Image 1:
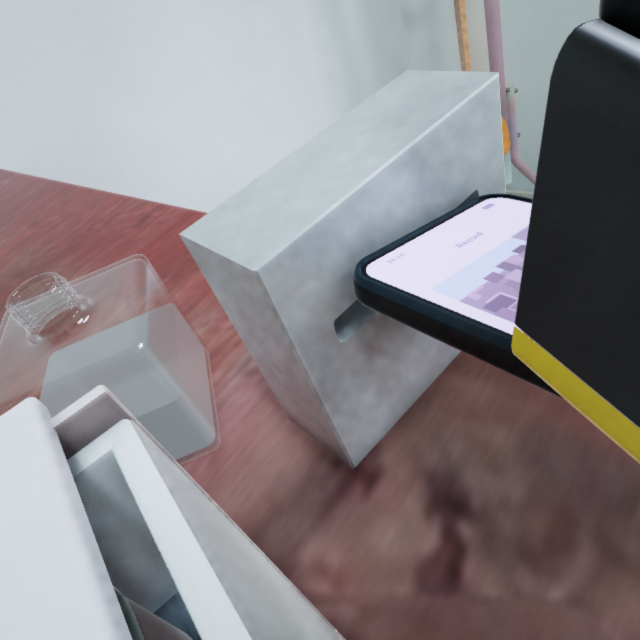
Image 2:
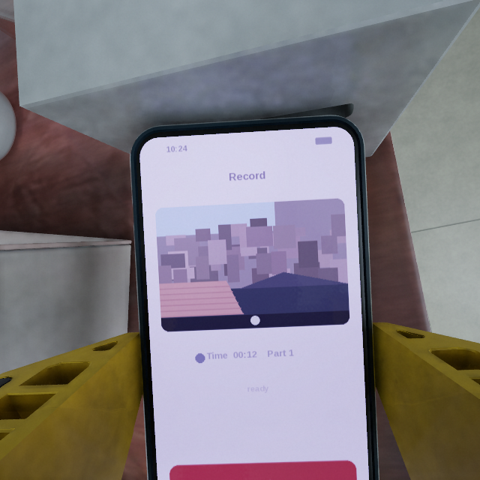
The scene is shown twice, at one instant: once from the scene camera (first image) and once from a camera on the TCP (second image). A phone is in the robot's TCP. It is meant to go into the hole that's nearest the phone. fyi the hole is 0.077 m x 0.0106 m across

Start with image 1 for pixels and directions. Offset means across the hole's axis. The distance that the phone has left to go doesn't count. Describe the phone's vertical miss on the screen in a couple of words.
Too far up
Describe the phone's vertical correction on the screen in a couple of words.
Move it down
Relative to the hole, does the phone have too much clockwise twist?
Yes.
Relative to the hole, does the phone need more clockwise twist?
No.
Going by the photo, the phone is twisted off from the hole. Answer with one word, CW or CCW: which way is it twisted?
CW
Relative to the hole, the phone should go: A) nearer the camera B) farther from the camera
B
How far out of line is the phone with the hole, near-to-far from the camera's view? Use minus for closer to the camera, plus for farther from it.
-3 mm
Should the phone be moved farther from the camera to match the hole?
Yes
